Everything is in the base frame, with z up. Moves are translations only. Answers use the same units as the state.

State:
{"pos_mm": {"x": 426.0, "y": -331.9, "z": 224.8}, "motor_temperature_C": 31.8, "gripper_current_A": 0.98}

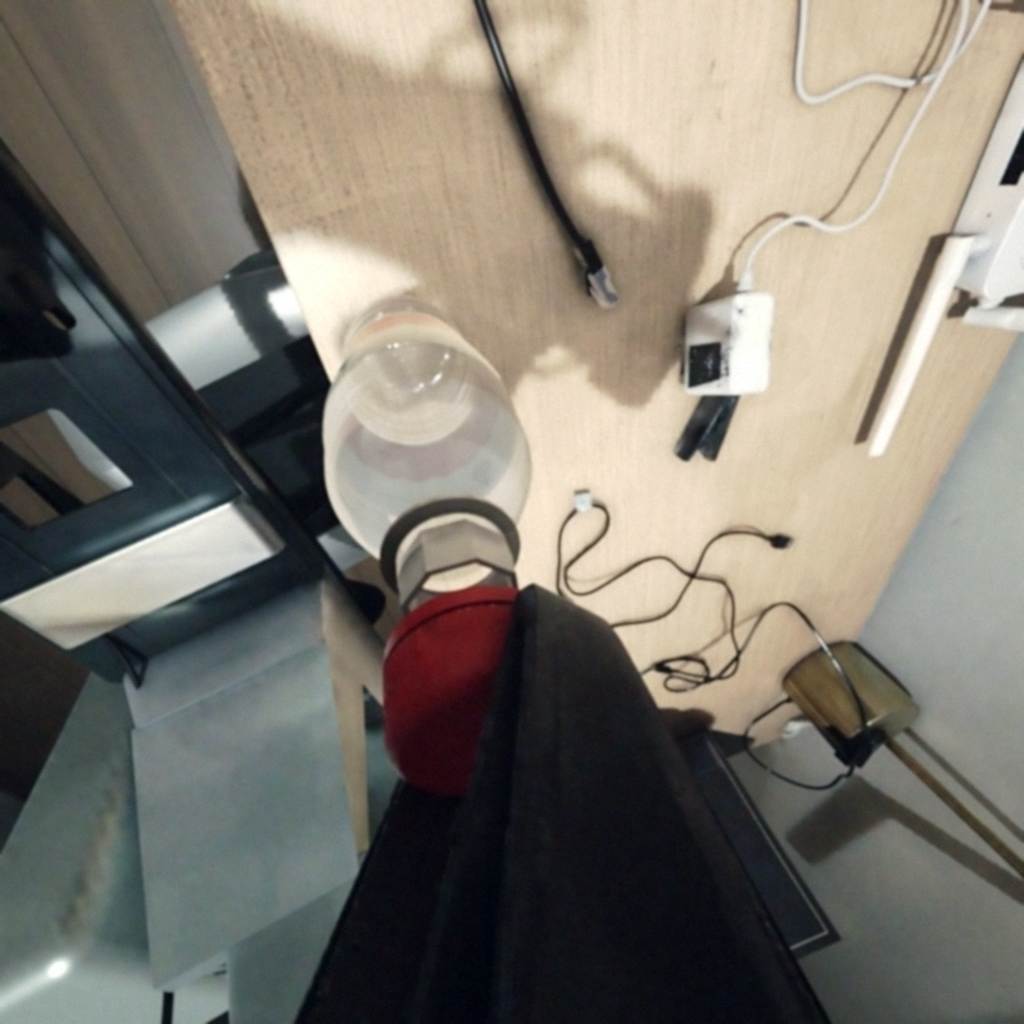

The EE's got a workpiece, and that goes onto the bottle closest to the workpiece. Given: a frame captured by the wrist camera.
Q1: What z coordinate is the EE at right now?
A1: 224.8

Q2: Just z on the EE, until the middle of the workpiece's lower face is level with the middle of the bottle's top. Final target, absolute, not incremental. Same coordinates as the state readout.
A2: {"x": 426.0, "y": -331.9, "z": 210.2}

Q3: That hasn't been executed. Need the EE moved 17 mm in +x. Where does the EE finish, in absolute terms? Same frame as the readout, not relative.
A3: {"x": 443.0, "y": -331.9, "z": 224.8}
